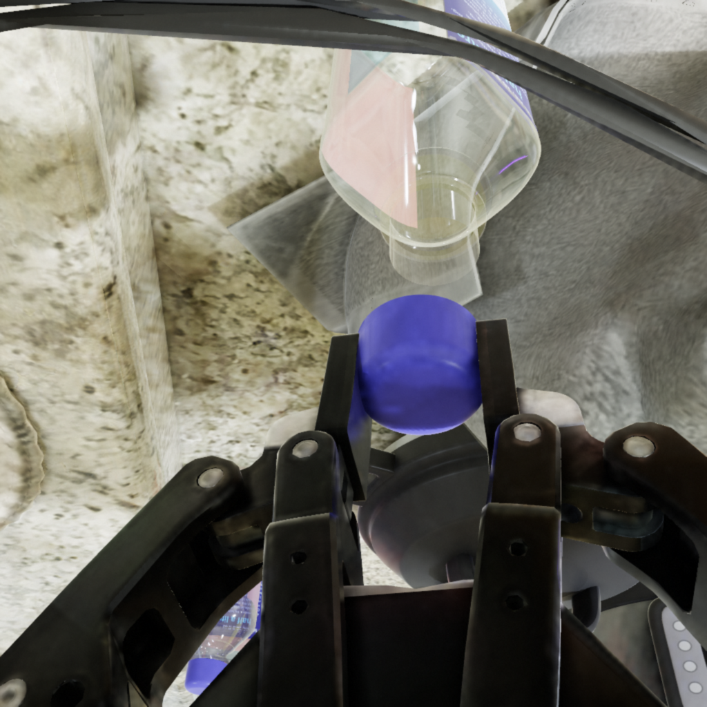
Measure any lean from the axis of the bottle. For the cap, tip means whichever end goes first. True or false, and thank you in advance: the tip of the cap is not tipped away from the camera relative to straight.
False
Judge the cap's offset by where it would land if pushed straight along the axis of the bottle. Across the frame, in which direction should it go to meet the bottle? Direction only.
right
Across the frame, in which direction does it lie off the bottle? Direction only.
left
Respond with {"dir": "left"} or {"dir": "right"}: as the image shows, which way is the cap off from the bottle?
{"dir": "left"}
